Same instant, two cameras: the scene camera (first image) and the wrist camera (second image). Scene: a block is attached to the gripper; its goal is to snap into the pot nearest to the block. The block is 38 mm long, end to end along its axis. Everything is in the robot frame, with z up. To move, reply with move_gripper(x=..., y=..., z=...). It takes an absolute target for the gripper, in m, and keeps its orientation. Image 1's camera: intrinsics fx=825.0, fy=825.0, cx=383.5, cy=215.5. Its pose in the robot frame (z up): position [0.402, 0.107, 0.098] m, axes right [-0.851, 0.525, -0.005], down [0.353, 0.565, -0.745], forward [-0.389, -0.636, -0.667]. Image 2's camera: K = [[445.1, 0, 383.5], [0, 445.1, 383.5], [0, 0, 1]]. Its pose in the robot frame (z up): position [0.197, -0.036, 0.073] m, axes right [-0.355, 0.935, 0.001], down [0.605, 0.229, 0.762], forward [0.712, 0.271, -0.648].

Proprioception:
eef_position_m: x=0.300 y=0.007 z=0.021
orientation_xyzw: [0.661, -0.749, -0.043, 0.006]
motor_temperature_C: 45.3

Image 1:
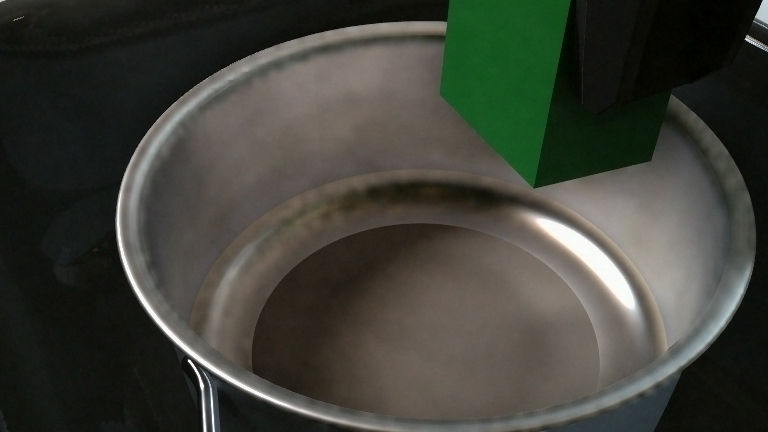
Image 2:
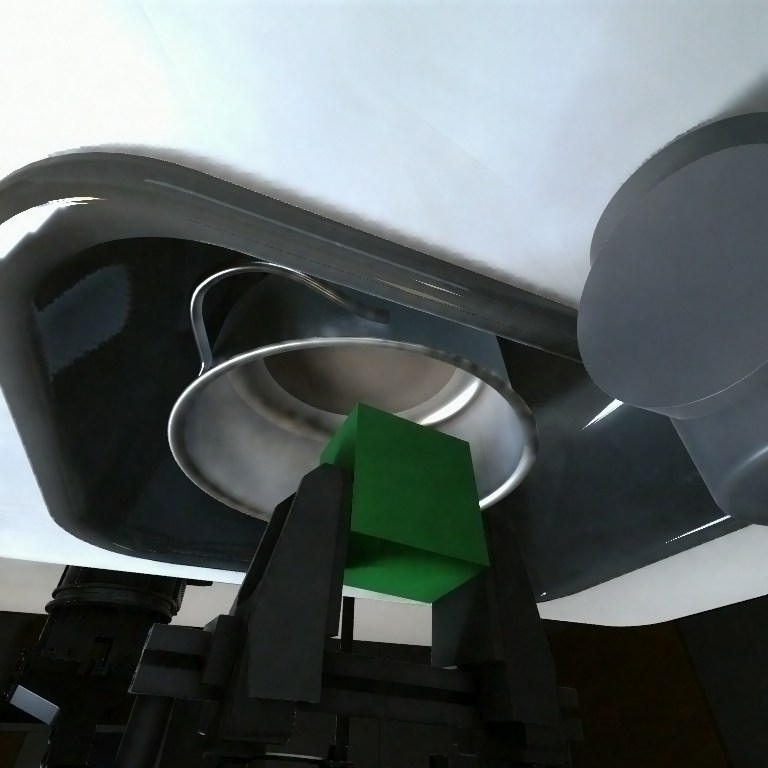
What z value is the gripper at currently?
0.021 m
